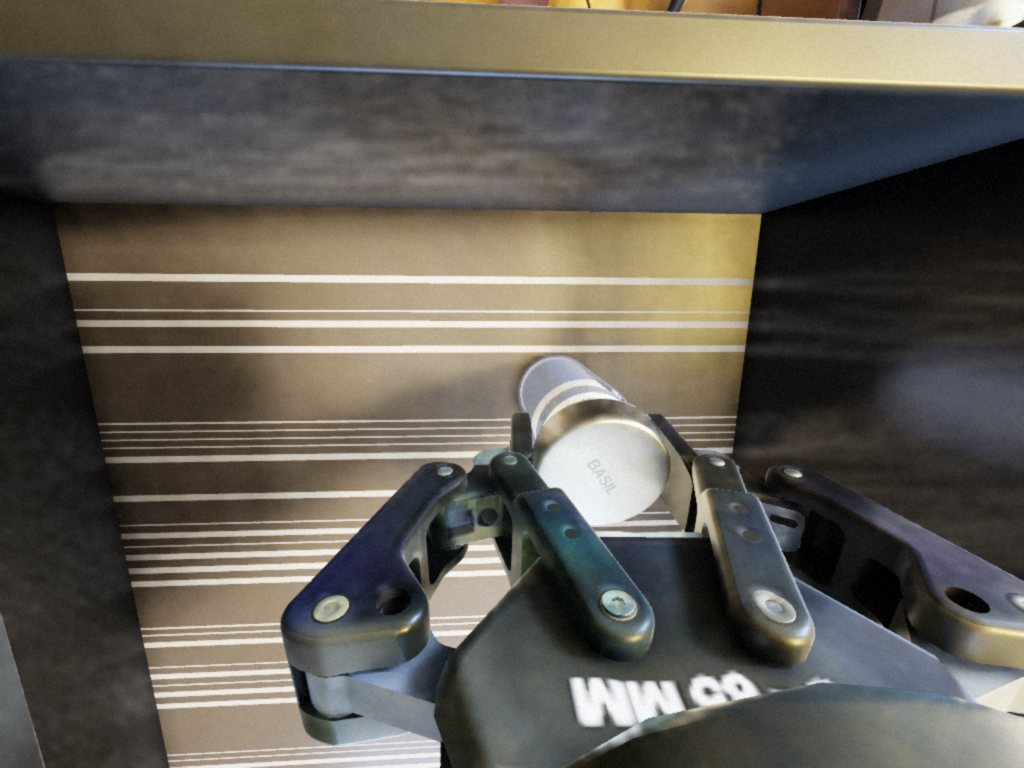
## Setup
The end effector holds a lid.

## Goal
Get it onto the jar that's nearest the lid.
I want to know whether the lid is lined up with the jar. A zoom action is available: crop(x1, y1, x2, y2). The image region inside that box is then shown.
crop(470, 310, 690, 530)
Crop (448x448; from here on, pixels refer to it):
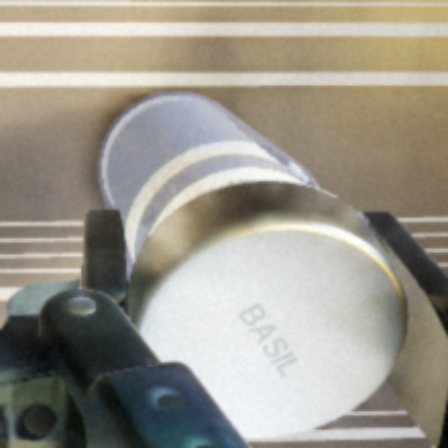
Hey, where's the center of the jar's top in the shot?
(230, 248)
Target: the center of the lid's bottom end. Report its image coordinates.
(254, 289)
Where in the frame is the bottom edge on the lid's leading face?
(243, 386)
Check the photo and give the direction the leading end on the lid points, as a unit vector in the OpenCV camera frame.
[-0.02, -0.46, 0.89]
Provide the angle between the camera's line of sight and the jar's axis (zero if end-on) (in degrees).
22.6
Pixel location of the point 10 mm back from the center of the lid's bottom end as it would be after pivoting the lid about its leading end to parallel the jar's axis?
(270, 311)
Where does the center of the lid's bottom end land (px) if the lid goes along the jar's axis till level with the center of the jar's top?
(225, 245)
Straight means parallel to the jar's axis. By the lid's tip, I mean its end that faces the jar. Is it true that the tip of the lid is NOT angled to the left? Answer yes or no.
yes
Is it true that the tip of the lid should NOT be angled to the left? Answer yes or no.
no
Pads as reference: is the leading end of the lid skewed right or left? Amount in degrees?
0.3° left
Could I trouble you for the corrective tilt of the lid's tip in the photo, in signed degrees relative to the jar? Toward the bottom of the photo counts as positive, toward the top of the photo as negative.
+15.1°
